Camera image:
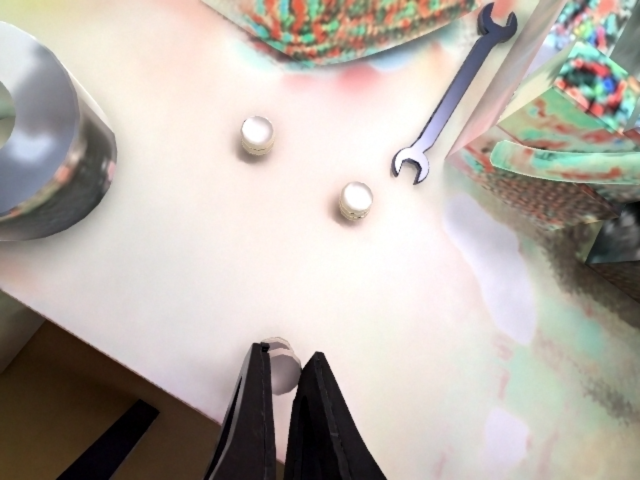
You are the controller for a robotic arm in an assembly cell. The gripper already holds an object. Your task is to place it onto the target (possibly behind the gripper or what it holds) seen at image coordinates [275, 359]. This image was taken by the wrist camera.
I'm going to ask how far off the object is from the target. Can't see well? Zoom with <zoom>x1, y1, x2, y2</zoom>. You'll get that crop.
<zoom>220, 320, 320, 420</zoom>
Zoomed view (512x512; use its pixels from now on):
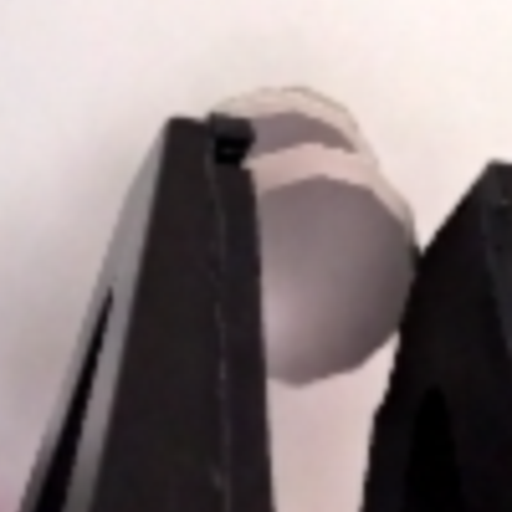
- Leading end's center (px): (298, 254)
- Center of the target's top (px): (282, 204)
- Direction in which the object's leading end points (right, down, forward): [-0.29, -0.05, 0.96]
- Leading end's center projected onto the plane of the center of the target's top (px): (284, 202)
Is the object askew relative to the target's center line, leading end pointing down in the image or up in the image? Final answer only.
Up
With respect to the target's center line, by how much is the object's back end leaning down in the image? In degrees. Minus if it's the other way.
9.5
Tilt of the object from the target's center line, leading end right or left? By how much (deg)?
6.9 deg left
